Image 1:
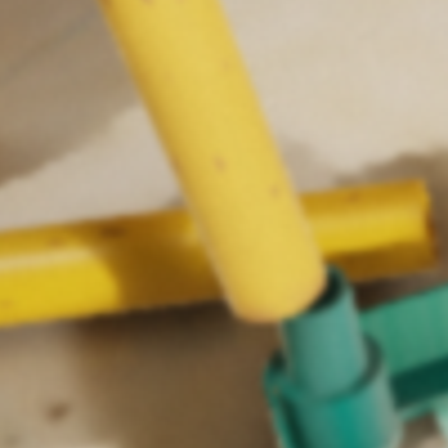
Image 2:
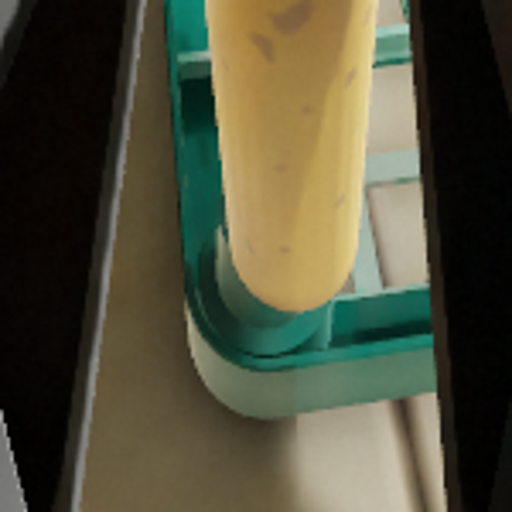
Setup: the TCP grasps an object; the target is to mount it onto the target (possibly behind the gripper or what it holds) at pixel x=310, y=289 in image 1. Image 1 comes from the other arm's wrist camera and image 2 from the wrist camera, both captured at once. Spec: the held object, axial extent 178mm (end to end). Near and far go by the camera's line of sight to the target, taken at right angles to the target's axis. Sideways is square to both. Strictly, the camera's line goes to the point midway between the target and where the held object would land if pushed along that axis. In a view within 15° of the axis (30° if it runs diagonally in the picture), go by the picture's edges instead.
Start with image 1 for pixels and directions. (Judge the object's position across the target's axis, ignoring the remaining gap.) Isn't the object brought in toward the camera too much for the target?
Yes
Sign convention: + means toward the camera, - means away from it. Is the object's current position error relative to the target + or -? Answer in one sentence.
The error is +.
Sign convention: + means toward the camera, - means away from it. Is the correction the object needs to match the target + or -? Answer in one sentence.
The correction is -.
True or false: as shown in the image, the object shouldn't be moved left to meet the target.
True
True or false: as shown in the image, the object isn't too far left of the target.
False
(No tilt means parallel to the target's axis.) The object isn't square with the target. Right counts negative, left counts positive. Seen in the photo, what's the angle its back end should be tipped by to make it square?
-6.7°
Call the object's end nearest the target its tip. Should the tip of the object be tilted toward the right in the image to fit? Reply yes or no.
no
